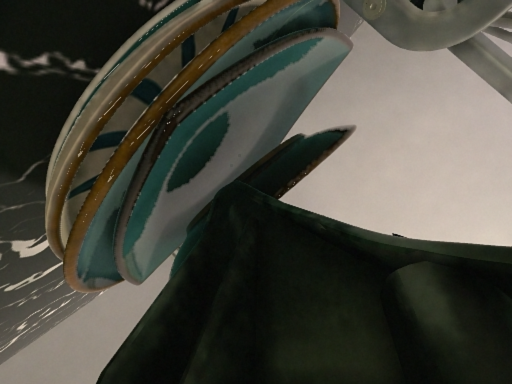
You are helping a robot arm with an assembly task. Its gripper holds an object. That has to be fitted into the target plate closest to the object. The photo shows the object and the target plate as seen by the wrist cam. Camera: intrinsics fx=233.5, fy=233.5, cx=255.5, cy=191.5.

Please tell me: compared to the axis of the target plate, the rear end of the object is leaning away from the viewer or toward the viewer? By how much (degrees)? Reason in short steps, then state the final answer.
If it were straight, the object would be seen about 83° from end-on
It's seen about 84° from end-on
Its rear end leans 84 - 83 = 1° away from the viewer, so its leading end points toward the viewer
Answer: away, 1°
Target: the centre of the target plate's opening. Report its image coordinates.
(244, 153)
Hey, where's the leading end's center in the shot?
(245, 182)
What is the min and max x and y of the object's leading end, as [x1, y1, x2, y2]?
[185, 132, 303, 230]
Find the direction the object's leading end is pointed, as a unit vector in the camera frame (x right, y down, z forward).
[-0.64, -0.77, 0.04]
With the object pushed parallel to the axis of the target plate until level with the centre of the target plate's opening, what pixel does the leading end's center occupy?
(231, 168)
